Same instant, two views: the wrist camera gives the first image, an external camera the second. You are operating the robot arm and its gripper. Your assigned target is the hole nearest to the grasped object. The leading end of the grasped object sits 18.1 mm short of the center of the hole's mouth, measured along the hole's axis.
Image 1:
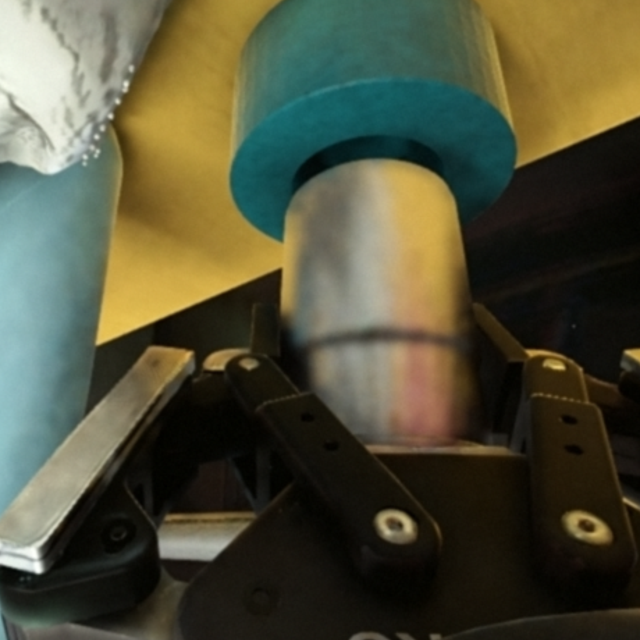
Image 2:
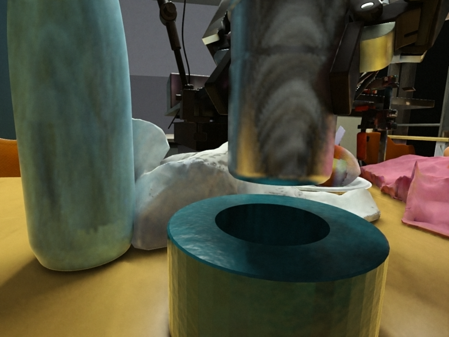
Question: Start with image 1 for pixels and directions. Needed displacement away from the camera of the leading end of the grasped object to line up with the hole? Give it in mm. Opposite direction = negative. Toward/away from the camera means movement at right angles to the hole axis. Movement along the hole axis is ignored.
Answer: +14.0

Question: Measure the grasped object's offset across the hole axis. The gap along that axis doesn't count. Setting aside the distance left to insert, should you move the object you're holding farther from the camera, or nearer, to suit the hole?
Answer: Farther

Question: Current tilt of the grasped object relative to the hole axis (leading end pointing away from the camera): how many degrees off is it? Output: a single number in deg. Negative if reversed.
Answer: +3

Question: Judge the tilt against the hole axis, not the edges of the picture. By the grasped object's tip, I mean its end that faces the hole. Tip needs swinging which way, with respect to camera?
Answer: Toward the camera.

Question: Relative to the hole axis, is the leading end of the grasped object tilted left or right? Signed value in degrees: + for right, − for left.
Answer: +1
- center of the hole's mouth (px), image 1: (366,188)
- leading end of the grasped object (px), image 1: (367,207)
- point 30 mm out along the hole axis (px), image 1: (371,260)
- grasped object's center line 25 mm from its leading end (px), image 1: (371,274)
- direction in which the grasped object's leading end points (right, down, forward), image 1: [0.05, -0.89, 0.45]
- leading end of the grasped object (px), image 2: (277,178)
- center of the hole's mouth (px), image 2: (270,220)
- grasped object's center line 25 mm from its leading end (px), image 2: (279,131)
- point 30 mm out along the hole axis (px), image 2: (273,159)
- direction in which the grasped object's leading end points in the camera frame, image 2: [-0.03, 0.99, 0.11]
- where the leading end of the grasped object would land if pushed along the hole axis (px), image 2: (275,211)
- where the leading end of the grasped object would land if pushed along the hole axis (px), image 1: (364,163)
